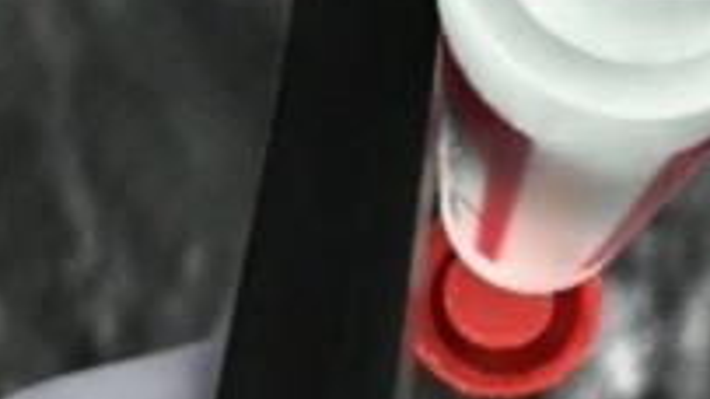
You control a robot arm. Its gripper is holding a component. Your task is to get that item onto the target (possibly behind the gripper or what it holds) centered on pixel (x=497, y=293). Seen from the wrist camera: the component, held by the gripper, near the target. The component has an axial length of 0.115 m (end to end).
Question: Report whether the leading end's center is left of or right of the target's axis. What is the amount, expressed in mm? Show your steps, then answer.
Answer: Leading end at (535, 199), target at (497, 293)
Gap along the axis ≈ 1.3 mm
Pushed straight on, it lands at (535, 200)
Its miss has a component of 38.9 px right
Scale that way ≈ 11.11 px/mm
Offset = 38.9 / 11.11 = 3.5 mm
So: 3.5 mm right

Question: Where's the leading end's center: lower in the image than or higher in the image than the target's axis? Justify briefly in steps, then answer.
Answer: Leading end at (535, 199), target at (497, 293)
Gap along the axis ≈ 1.3 mm
Pushed straight on, it lands at (535, 200)
Its miss has a component of 92.1 px up in the image
Scale that way ≈ 11.12 px/mm
Offset = 92.1 / 11.12 = 8.3 mm
So: Higher

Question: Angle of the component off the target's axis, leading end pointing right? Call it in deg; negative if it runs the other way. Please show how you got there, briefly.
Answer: Leading end at (535, 199)
50 mm back along its center line: (573, 100)
If it were straight, that would be at (503, 122)
The difference has a component of 70.0 px right
At about 15.88 px/mm, that's 70.0 / 15.88 = 4.4 mm
Its tail end leans asin(4.4 / 50) = 5° that way, so its leading end points left
So: -5

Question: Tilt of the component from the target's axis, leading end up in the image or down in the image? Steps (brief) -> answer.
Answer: Leading end at (535, 199)
50 mm back along its center line: (573, 100)
If it were straight, that would be at (503, 122)
The difference has a component of 22.0 px up in the image
At about 15.73 px/mm, that's 22.0 / 15.73 = 1.4 mm
Its tail end leans asin(1.4 / 50) = 2° that way, so its leading end points down in the image
So: Down
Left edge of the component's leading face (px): (440, 198)
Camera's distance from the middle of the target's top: 16.8 cm
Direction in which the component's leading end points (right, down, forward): [-0.02, 0.15, 0.99]
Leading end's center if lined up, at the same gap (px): (496, 292)
